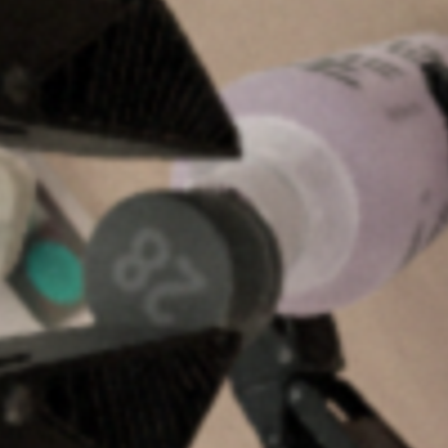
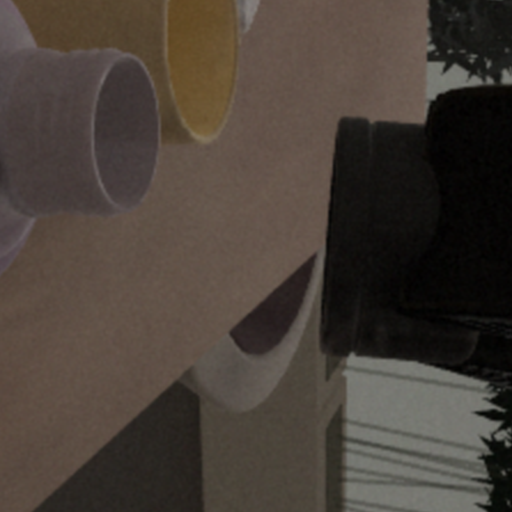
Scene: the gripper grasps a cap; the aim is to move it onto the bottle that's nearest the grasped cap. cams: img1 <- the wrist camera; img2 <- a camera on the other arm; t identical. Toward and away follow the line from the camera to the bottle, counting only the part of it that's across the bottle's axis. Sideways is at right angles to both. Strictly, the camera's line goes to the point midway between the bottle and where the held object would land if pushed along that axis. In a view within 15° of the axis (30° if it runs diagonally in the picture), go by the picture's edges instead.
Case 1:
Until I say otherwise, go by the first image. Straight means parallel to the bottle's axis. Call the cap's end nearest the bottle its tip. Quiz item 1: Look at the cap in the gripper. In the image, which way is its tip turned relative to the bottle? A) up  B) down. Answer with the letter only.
B
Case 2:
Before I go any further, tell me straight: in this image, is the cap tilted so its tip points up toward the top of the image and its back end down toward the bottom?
No
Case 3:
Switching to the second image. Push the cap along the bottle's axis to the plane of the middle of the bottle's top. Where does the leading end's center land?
[114, 221]
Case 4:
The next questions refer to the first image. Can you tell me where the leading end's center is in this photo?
[209, 272]
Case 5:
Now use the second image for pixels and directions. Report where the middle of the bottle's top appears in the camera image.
[128, 133]
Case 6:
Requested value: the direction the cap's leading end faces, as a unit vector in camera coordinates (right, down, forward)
[-0.96, -0.08, 0.26]
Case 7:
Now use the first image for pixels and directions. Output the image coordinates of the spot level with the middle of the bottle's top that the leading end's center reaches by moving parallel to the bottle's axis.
[278, 231]
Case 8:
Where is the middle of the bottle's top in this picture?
[220, 234]
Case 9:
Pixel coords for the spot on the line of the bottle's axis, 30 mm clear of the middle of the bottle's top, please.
[145, 273]
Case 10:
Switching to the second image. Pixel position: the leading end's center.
[328, 235]
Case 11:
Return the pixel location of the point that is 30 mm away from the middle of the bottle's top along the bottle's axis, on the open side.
[332, 136]
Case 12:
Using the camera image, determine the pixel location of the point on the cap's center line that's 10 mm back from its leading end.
[411, 242]
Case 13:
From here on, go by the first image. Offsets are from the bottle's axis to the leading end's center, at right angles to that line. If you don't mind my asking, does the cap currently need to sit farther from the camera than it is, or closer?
farther
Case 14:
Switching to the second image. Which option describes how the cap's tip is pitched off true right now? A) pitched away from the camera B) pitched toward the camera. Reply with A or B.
B
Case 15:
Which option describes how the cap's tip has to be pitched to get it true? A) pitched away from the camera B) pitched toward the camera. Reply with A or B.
A
